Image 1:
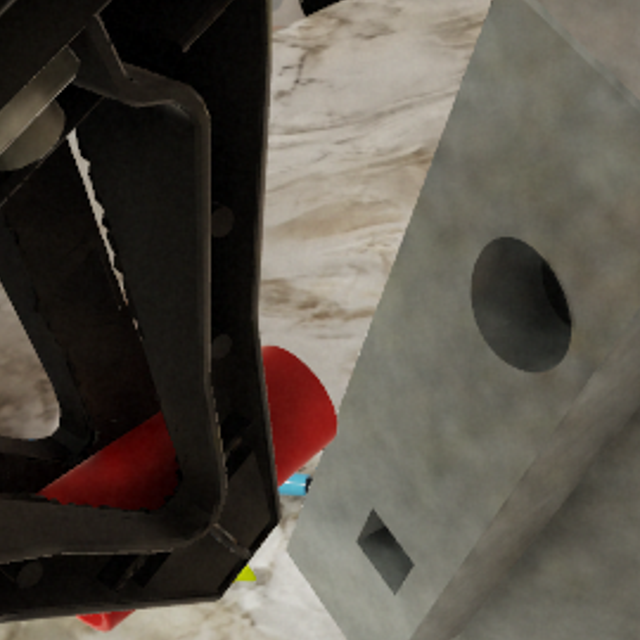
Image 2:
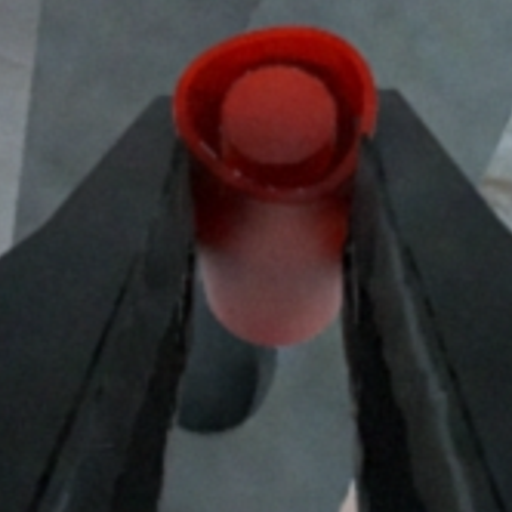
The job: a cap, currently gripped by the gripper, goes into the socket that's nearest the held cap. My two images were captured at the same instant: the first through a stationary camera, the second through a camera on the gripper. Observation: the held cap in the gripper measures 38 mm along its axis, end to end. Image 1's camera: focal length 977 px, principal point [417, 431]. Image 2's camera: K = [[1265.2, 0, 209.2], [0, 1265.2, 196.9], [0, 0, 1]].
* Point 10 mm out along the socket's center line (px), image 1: [468, 328]
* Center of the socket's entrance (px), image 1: [517, 307]
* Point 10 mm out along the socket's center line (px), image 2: [212, 341]
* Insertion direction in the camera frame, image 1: [0.76, -0.36, 0.54]
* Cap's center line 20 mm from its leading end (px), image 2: [276, 200]
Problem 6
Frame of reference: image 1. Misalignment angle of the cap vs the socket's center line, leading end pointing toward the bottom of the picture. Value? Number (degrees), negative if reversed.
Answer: -13
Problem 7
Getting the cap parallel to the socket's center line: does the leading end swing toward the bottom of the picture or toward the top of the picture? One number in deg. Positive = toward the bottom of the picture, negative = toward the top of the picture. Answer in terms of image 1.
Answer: +13
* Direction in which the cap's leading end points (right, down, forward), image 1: [0.64, -0.55, 0.54]
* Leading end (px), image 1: [294, 395]
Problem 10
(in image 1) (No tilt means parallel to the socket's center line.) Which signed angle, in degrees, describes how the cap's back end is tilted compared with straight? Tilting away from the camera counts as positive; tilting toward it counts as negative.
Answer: -3°
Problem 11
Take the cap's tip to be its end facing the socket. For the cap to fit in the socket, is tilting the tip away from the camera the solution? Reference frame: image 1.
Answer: No
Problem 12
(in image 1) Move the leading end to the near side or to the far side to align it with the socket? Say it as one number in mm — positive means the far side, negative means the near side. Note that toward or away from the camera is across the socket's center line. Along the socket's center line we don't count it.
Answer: -3.5
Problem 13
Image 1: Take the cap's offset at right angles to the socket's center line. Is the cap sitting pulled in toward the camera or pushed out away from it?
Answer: Pushed out away from the camera, 3.5 mm.
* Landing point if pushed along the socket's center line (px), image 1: [502, 309]
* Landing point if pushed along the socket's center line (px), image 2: [226, 344]
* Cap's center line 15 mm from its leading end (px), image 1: [209, 459]
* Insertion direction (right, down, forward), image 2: [-0.13, 0.30, 0.95]
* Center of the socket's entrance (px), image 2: [203, 355]
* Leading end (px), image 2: [275, 280]
